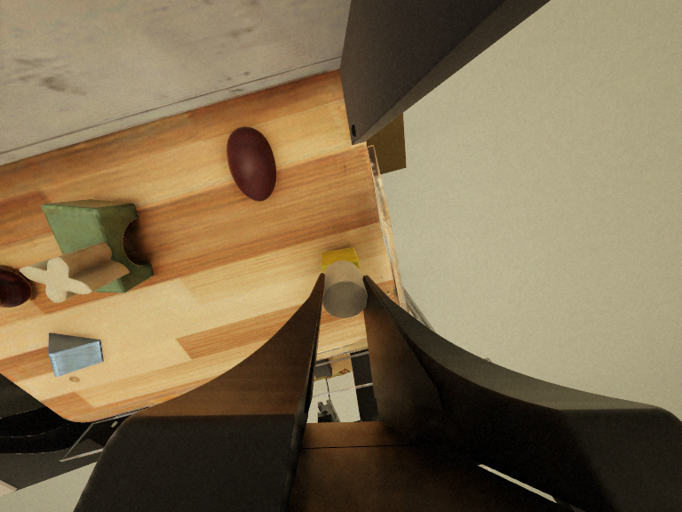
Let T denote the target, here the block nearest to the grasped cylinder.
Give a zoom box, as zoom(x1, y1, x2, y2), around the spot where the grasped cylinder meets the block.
zoom(290, 240, 390, 340)
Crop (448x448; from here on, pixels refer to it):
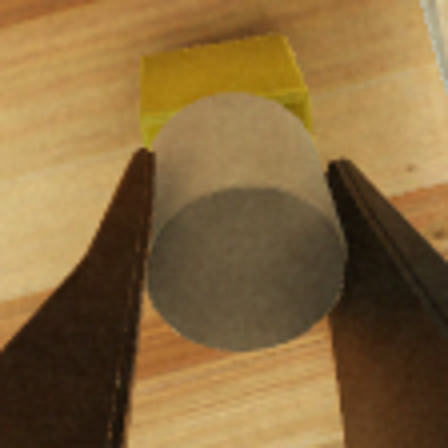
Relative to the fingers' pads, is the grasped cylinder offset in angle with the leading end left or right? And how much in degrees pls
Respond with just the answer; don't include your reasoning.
0°
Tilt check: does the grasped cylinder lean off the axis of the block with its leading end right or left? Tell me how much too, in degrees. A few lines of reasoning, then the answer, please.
Leading end at [232, 168]
20 mm back along its center line: [241, 233]
If it were straight, that would be at [244, 232]
The difference has a component of 3.5 px left
At about 6.71 px/mm, that's 3.5 / 6.71 = 0.5 mm
Its tail end leans asin(0.5 / 20) = 1° that way, so its leading end points right
Answer: 1° right
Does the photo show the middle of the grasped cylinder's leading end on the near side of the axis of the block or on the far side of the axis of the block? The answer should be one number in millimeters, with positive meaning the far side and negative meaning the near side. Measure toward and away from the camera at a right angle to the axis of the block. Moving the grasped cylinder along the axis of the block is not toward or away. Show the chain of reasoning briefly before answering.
Leading end at [232, 168], block at [235, 177]
Gap along the axis ≈ 2.4 mm
Pushed straight on, it lands at [230, 161]
Its miss has a component of 16.1 px to the near side
Scale that way ≈ 5.09 px/mm
Offset = 16.1 / 5.09 = 3.2 mm
Answer: -3.2
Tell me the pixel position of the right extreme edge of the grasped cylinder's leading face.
[316, 153]
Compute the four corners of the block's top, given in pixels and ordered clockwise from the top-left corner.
[136, 120], [307, 89], [326, 229], [167, 258]
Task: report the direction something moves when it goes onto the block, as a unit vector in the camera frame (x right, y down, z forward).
[-0.09, -0.38, 0.92]
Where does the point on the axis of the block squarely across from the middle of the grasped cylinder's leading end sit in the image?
[236, 184]
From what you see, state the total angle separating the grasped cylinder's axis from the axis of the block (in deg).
2
